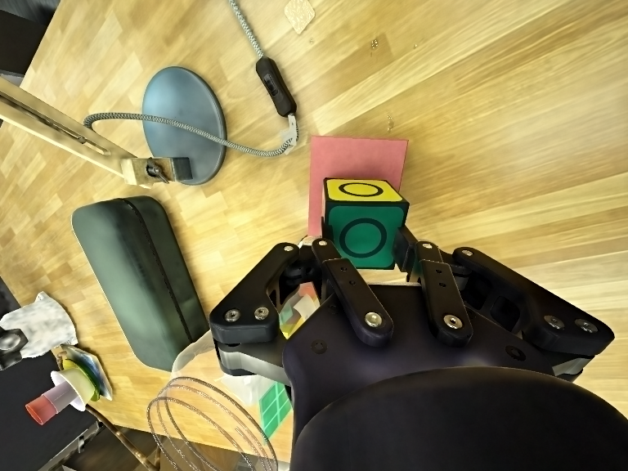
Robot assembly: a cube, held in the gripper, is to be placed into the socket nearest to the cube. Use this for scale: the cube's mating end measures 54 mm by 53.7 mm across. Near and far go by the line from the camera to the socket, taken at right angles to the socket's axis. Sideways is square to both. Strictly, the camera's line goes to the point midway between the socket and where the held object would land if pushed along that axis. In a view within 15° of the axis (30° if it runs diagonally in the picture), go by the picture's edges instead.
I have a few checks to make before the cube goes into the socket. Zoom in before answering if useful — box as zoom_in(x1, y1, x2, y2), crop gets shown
zoom_in(300, 120, 440, 260)
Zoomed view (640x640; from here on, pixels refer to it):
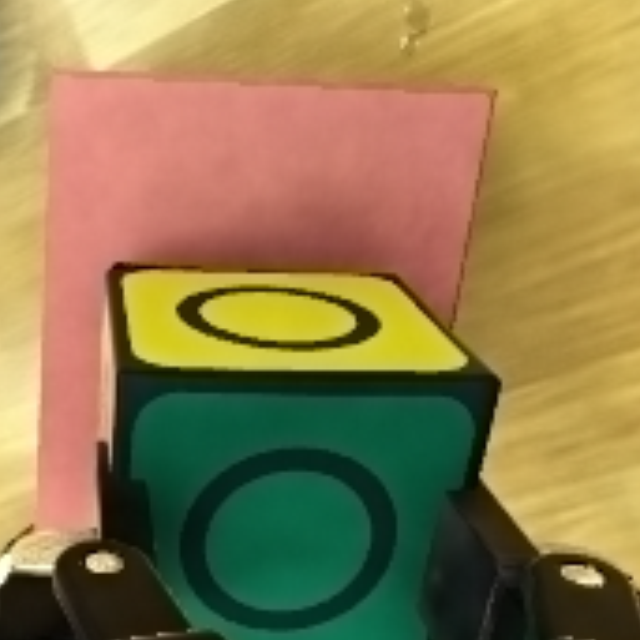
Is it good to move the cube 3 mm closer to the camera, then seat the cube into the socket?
No. That move goes the wrong way. Tilt the cube's rear end 8 degrees closer to the camera, pivoting on its leading end. Shift the cube 3 mm farther from the camera. Then guide it straight in.
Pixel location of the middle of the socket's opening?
[238, 409]
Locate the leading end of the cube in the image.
[237, 404]
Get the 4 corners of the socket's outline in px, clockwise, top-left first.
[110, 262], [399, 278], [356, 544], [94, 526]
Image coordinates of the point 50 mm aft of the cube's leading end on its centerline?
[281, 528]
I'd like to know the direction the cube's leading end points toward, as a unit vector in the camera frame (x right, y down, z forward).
[0.01, -0.48, 0.88]
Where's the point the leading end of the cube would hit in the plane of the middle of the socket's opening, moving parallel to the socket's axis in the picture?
[235, 397]
